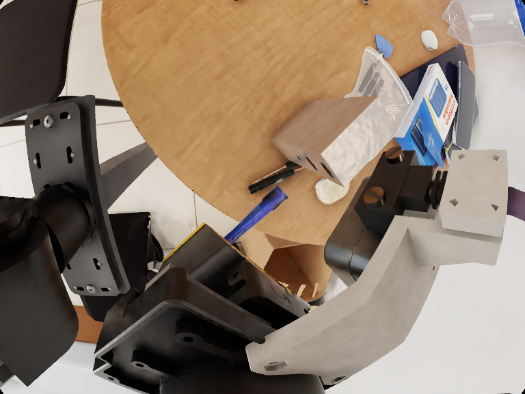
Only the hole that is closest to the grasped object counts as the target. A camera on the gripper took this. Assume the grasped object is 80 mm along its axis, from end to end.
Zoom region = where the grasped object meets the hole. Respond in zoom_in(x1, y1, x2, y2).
zoom_in(230, 130, 350, 250)
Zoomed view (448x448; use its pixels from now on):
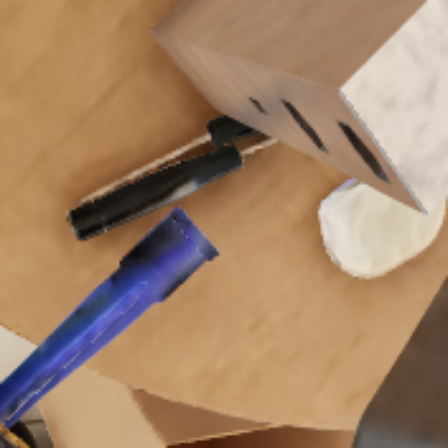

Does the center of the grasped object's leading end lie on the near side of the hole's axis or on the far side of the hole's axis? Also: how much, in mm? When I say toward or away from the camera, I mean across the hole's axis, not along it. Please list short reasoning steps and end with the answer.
Leading end at (199, 229), hole at (305, 126)
Gap along the axis ≈ 27.5 mm
Pushed straight in, it lands at (310, 118)
Its miss has a component of 8.8 px to the near side
Scale that way ≈ 1.23 px/mm
Offset = 8.8 / 1.23 = 7.2 mm
Answer: 7.2 mm to the near side

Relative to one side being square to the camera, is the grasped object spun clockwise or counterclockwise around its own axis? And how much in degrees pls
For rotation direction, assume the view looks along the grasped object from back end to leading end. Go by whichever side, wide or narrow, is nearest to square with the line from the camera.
28° clockwise

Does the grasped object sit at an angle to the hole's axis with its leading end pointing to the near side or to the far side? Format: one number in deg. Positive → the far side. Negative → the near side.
1

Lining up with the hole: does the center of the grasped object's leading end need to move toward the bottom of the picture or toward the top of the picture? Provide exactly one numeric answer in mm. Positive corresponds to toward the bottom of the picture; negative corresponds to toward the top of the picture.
0.4

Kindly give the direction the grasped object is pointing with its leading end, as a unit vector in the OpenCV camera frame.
[0.74, -0.68, -0.03]

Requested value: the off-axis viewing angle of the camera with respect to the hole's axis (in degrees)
78

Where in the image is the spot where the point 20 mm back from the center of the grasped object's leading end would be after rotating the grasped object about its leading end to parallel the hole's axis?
(116, 310)
